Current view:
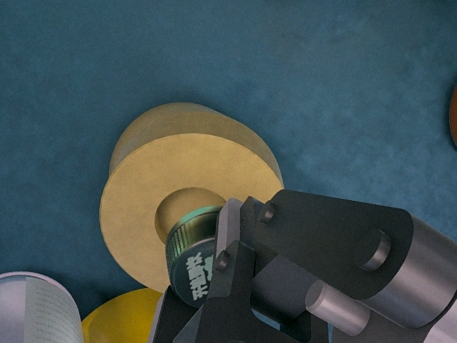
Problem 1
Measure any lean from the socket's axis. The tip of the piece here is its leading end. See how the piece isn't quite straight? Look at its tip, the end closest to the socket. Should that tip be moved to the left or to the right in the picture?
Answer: Right
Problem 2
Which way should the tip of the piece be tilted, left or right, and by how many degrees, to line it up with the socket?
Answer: Right, 12.4 degrees
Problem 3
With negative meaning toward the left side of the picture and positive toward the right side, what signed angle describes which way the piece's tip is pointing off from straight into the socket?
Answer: -12.4°
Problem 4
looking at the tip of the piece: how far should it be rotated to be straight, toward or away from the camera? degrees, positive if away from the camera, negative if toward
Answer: +3.7°
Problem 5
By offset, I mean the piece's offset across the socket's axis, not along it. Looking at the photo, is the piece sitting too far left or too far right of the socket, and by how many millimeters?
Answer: Too far right, 6.4 mm
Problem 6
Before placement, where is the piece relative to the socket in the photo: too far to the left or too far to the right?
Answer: It's too far to the right.
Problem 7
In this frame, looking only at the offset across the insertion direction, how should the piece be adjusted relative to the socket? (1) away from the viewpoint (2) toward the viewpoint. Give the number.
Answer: 1
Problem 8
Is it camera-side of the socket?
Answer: Yes.
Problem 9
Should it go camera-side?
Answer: No.
